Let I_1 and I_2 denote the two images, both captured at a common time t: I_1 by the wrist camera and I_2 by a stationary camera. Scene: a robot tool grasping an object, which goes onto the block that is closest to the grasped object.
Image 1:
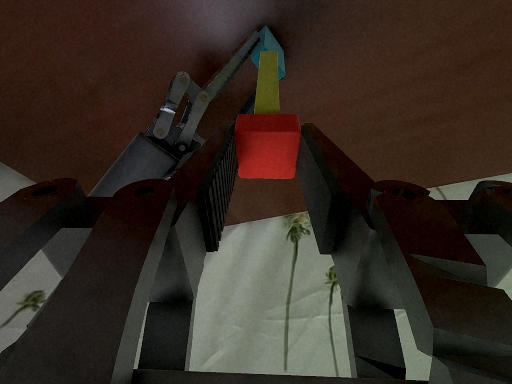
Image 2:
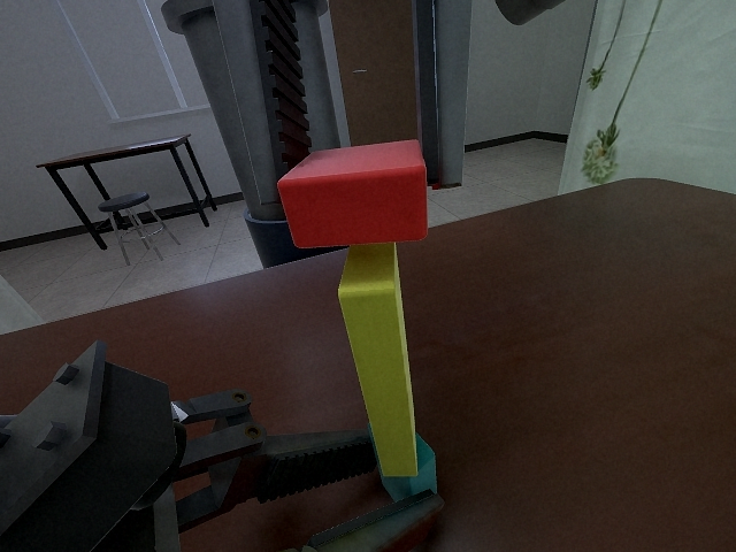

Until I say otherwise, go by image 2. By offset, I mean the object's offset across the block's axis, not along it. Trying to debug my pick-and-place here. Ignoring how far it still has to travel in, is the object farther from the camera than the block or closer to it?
Farther
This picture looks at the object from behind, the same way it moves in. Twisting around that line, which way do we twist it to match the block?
Counterclockwise.
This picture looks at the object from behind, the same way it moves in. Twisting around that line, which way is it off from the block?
Clockwise.
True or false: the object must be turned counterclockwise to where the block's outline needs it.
True
